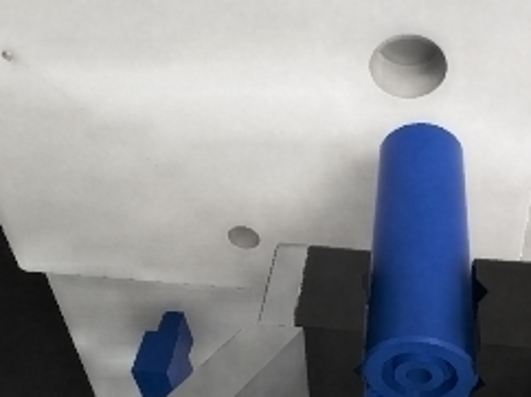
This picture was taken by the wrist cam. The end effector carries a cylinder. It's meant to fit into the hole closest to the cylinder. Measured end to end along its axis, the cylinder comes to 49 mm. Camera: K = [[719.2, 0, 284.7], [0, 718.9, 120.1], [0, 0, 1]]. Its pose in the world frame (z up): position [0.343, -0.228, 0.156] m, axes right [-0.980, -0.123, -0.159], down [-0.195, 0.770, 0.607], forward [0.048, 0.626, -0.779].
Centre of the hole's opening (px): [407, 68]
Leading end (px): [420, 154]
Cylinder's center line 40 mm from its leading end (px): [419, 322]
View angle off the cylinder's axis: 39°
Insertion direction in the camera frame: [0.16, -0.61, 0.78]
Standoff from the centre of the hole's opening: 26 mm
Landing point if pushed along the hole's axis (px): [422, 78]
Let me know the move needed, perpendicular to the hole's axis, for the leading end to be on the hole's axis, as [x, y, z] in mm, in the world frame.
[3.8, -1.9, 0.0]
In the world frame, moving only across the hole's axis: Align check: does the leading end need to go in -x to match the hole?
No
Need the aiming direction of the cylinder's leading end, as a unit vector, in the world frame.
[0.00, 0.02, -1.00]
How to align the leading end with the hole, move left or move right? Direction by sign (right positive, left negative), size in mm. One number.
-3
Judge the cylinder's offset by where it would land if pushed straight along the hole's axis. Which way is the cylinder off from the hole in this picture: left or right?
right
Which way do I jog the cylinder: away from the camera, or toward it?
toward
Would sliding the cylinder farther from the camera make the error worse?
Yes
